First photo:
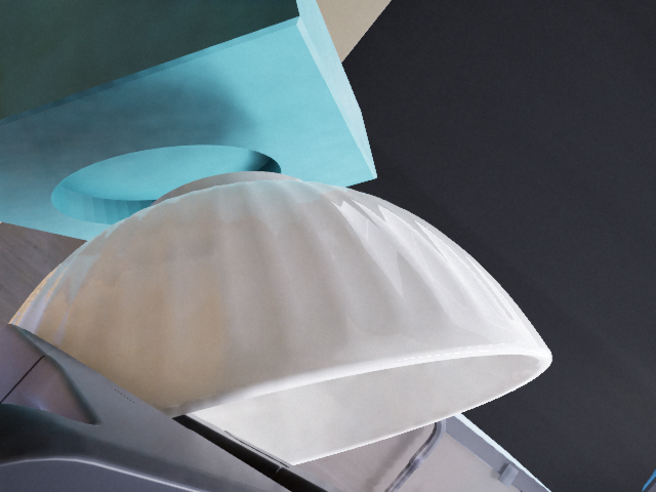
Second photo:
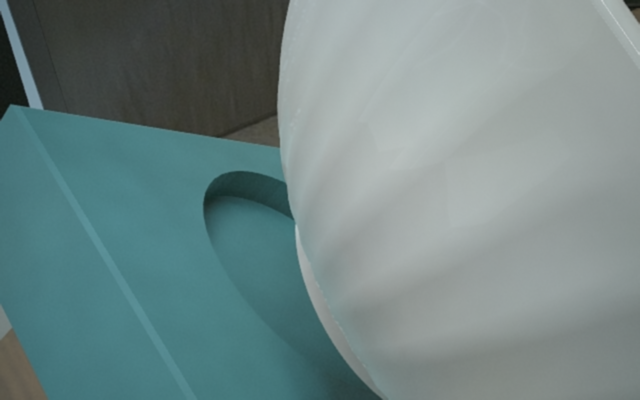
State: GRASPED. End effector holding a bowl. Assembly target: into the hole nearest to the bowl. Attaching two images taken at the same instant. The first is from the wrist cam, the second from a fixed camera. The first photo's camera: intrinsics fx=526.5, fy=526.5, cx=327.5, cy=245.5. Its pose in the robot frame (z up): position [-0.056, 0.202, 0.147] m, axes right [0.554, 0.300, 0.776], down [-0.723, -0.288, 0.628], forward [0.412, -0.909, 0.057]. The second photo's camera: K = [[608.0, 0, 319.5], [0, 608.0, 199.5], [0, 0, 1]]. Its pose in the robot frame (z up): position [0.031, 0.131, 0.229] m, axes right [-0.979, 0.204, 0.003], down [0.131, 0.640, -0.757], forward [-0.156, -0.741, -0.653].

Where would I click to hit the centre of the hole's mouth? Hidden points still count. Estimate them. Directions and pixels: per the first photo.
[173, 191]
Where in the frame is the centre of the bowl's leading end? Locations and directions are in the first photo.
[233, 226]
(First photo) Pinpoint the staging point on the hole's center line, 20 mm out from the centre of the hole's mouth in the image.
[182, 244]
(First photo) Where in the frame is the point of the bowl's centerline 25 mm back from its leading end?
[248, 301]
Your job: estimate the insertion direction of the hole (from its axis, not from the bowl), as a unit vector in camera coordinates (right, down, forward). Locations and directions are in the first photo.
[-0.22, -0.96, 0.18]
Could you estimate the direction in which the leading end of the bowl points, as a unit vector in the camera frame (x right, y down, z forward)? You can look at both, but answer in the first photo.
[-0.24, -0.87, 0.42]
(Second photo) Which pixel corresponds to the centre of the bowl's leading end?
[391, 286]
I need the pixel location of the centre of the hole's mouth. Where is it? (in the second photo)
[322, 270]
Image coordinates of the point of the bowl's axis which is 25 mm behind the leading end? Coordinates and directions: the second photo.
[489, 232]
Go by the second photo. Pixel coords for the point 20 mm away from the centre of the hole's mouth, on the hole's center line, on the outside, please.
[369, 222]
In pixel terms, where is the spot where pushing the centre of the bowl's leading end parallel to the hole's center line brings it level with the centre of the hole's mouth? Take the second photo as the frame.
[318, 356]
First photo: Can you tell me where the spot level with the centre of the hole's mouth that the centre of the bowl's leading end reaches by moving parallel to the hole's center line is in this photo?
[218, 150]
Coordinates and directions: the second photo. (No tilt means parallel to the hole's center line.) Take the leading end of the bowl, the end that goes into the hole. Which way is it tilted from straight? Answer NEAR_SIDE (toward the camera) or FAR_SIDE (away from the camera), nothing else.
FAR_SIDE
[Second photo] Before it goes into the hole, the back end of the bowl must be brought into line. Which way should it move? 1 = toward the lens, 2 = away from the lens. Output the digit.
2
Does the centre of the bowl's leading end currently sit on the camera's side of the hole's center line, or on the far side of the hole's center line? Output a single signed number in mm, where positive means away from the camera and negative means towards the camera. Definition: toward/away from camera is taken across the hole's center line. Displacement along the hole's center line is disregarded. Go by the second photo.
-33.2
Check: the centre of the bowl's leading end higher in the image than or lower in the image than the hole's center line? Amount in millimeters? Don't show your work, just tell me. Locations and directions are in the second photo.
14.4 mm lower
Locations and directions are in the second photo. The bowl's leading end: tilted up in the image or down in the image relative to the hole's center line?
Up
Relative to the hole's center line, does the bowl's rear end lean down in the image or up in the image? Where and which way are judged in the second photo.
Down
